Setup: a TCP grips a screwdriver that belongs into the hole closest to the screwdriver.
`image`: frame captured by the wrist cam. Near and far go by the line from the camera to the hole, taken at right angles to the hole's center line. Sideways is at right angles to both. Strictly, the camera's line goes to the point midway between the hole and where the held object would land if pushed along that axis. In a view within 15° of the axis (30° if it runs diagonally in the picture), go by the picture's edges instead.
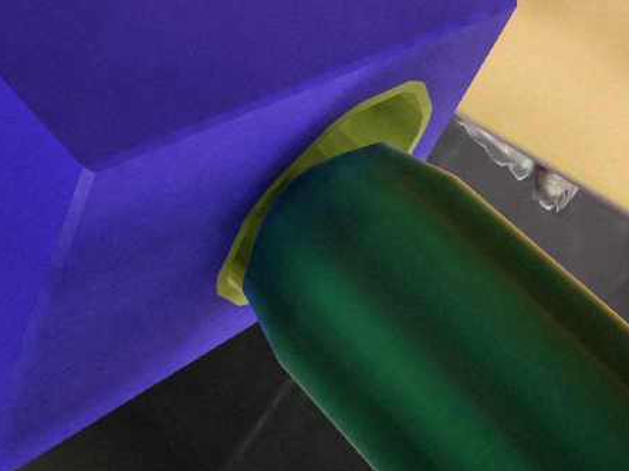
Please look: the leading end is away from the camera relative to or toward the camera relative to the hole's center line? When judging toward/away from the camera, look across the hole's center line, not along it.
Toward
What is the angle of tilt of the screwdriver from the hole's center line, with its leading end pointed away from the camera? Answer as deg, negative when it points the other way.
-1.3
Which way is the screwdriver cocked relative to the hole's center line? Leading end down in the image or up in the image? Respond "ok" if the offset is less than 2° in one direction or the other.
ok
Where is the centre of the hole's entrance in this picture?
[330, 196]
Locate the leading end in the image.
[298, 198]
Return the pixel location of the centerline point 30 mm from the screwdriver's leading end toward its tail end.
[544, 442]
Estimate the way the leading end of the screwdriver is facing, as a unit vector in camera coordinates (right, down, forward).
[-0.69, -0.63, 0.36]
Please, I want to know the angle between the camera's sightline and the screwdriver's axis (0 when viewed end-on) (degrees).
72.5°
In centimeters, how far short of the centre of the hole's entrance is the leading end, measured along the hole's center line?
0.2 cm
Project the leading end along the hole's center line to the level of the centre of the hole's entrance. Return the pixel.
[286, 187]
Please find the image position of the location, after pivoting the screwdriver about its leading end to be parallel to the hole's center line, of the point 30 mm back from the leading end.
[545, 441]
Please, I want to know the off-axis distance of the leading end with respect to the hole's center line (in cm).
1.2 cm
